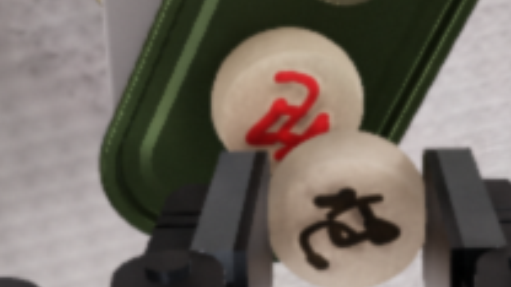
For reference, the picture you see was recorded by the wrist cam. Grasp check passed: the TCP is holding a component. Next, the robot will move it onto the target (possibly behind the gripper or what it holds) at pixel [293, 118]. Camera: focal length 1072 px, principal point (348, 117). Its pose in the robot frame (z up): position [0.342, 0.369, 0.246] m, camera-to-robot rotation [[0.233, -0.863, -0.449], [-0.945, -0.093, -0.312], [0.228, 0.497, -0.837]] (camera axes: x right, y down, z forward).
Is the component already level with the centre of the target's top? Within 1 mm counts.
no
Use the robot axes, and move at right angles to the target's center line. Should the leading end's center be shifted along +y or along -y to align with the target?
+y
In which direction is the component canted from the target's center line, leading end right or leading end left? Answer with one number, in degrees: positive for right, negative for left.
11.2
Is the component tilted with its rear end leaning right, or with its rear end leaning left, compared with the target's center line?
left
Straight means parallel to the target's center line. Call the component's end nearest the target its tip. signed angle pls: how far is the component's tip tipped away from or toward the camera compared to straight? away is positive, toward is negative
+5.1°
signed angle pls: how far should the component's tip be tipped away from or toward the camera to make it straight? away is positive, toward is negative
-5.1°
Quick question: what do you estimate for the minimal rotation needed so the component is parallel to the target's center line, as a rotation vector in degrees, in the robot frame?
[12, 1, 0]
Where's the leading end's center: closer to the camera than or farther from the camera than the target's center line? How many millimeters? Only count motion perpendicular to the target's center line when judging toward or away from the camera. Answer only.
farther, 8.1 mm
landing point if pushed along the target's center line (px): (328, 149)
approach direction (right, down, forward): [-0.23, -0.50, 0.84]
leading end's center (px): (346, 192)
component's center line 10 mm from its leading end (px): (347, 230)
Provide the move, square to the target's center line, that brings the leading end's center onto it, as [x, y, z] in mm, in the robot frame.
[5.1, 7.1, 0.0]
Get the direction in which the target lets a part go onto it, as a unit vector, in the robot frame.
[0.00, 0.00, -1.00]
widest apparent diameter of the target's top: 147 px
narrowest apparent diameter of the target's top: 123 px
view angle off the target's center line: 32.0 degrees
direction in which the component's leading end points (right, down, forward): [-0.02, -0.49, 0.87]
